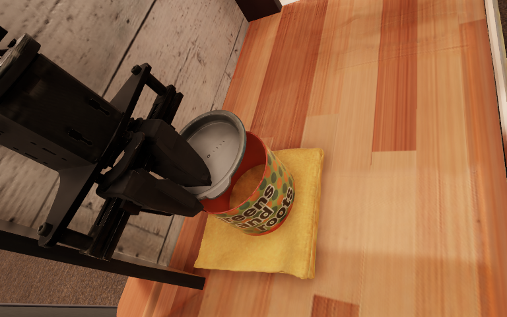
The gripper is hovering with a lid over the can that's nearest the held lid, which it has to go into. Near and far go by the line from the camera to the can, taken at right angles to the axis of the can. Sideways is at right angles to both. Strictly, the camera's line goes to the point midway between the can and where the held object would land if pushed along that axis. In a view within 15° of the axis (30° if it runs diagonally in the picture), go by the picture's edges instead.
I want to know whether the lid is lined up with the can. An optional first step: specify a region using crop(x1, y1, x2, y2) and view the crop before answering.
crop(160, 120, 310, 270)
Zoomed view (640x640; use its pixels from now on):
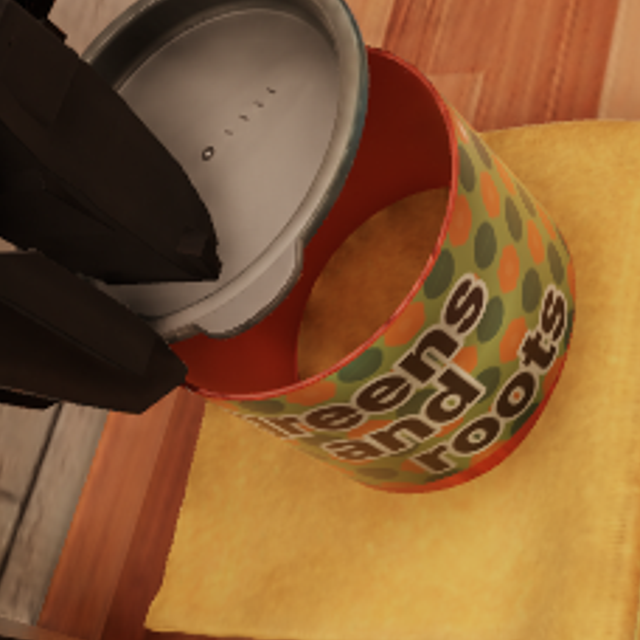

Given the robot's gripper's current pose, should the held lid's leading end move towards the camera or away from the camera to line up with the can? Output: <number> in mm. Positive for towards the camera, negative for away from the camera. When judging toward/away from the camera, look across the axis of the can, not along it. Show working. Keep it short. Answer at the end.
Leading end at (202, 157), can at (281, 210)
Gap along the axis ≈ 14.5 mm
Pushed straight in, it lands at (255, 198)
Its miss has a component of 28.1 px away from the camera
Scale that way ≈ 4.33 px/mm
Offset = 28.1 / 4.33 = 6.5 mm
Answer: 6.5

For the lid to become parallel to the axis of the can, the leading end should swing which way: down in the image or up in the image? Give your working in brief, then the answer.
Leading end at (202, 157)
10 mm back along its center line: (162, 128)
If it were straight, that would be at (163, 126)
The difference has a component of 2.1 px down in the image
At about 6.7 px/mm, that's 2.1 / 6.7 = 0.3 mm
Its tail end leans asin(0.3 / 10) = 2° that way, so its leading end points up in the image
Answer: down
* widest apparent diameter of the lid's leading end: 360 px
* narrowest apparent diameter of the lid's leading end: 240 px
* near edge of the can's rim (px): (400, 304)
